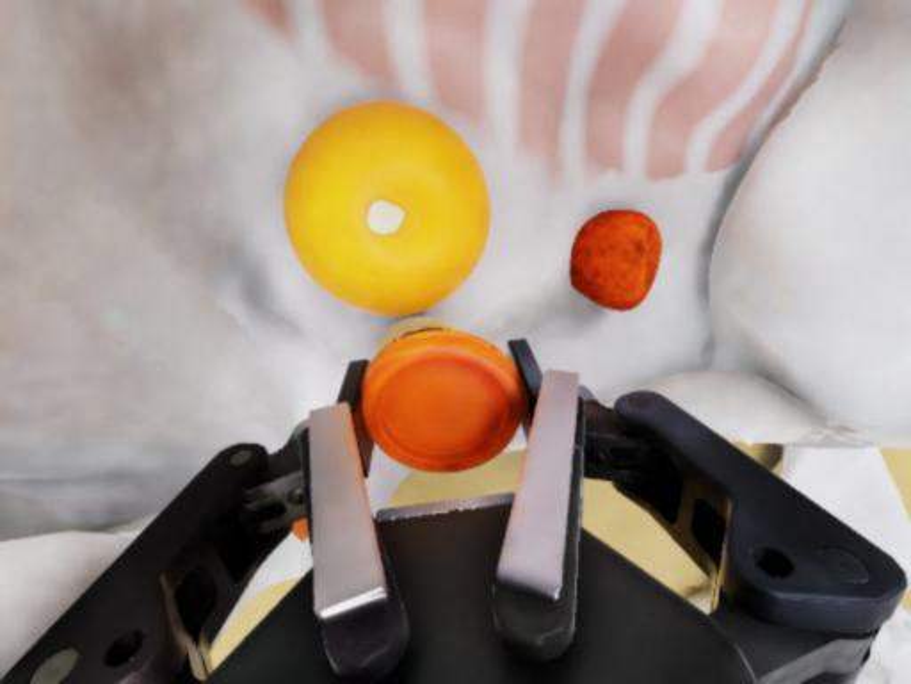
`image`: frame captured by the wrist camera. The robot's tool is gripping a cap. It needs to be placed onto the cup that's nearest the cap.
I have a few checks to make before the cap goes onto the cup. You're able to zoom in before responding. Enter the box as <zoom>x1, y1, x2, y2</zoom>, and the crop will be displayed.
<zoom>310, 280, 600, 570</zoom>
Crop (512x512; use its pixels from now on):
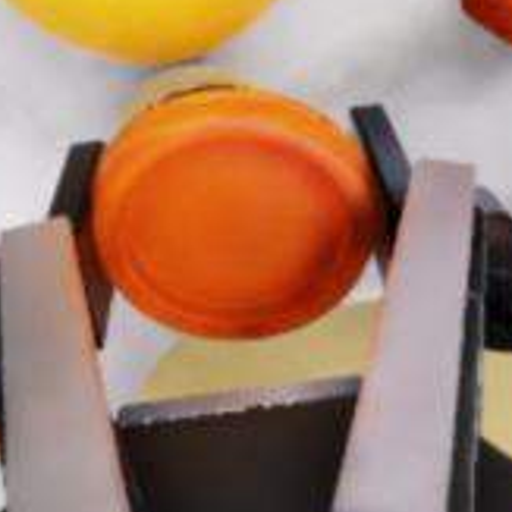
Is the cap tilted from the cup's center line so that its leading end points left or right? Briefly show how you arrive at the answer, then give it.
Leading end at [235, 211]
10 mm back along its center line: [235, 243]
If it were straight, that would be at [244, 239]
The difference has a component of 10.2 px left
At about 5.78 px/mm, that's 10.2 / 5.78 = 1.8 mm
Its tail end leans asin(1.8 / 10) = 10° that way, so its leading end points right
Answer: right
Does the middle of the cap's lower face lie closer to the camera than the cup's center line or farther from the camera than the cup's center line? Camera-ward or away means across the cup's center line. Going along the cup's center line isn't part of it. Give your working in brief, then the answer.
Leading end at [235, 211], cup at [216, 177]
Gap along the axis ≈ 24.2 mm
Pushed straight on, it lands at [216, 157]
Its miss has a component of 18.7 px closer to the camera
Scale that way ≈ 4.16 px/mm
Offset = 18.7 / 4.16 = 4.5 mm
Answer: closer
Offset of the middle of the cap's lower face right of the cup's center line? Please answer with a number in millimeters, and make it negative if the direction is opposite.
1.5
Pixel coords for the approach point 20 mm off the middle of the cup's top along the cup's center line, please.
[230, 223]
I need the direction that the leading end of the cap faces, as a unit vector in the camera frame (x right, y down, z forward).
[-0.03, -0.44, 0.90]
